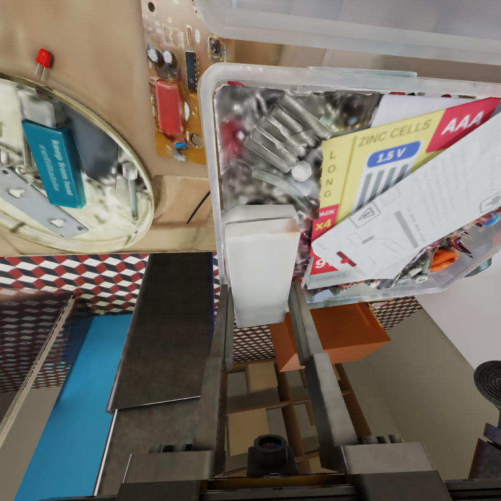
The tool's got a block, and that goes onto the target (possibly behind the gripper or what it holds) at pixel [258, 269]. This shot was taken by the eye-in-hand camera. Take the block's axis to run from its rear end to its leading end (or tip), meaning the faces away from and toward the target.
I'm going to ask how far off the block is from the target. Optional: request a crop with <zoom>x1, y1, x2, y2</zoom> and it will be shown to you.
<zoom>160, 160, 360, 360</zoom>
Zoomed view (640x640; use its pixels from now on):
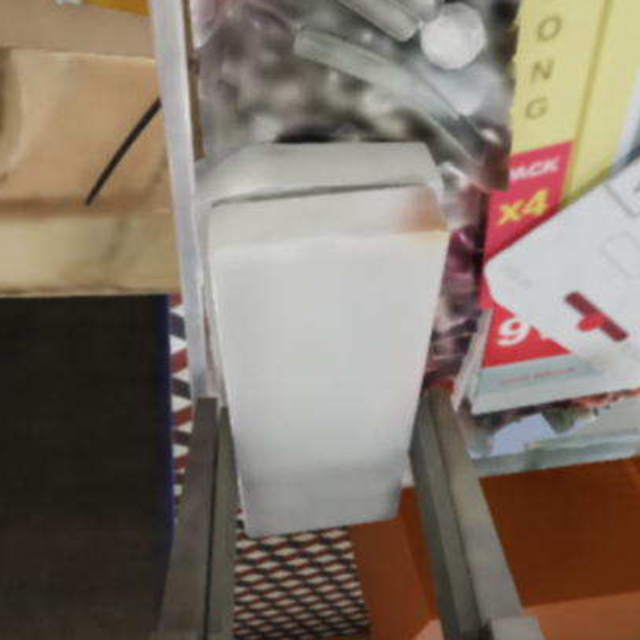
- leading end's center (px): [319, 375]
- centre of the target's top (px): [314, 350]
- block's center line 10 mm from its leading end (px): [328, 416]
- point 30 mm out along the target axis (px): [345, 487]
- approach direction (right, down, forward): [-0.15, -0.71, 0.68]
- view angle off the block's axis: 51 degrees
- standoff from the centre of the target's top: 6 mm
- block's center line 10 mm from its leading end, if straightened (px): [329, 418]
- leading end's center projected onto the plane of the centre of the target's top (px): [314, 350]
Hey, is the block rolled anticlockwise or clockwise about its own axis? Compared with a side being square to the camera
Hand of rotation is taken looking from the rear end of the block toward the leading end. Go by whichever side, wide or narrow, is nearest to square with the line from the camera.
clockwise
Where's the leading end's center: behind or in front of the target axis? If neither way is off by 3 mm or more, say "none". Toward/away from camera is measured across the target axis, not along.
none
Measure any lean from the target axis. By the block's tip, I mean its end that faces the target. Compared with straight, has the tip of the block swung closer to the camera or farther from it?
farther
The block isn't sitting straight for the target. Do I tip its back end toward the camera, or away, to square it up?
Away
